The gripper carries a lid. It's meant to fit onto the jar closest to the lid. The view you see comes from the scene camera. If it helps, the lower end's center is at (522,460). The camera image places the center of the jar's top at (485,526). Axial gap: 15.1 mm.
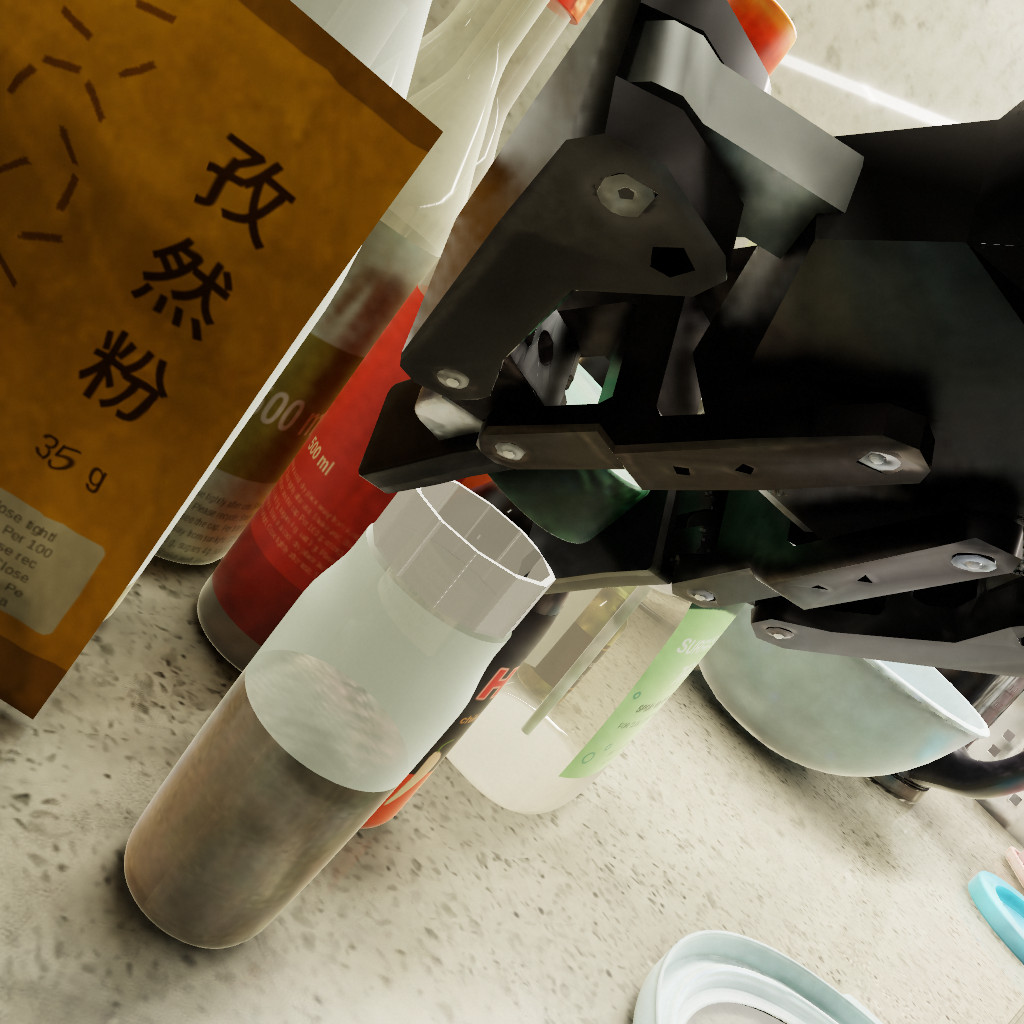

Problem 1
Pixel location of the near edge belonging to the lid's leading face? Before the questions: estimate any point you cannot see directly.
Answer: (495,488)

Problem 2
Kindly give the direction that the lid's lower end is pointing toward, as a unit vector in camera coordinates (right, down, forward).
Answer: [-0.71, 0.59, 0.38]

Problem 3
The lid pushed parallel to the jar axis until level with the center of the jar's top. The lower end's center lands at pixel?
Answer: (477,517)

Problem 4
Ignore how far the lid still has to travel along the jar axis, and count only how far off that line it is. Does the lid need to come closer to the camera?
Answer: Yes.

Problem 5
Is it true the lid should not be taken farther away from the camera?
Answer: Yes

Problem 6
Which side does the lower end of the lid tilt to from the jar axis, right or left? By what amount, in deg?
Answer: 10.8° left

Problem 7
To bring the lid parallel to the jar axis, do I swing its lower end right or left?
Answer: Right

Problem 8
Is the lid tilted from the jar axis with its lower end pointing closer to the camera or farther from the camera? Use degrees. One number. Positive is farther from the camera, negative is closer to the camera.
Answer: 9.4

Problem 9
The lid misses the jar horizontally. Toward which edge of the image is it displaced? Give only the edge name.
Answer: left
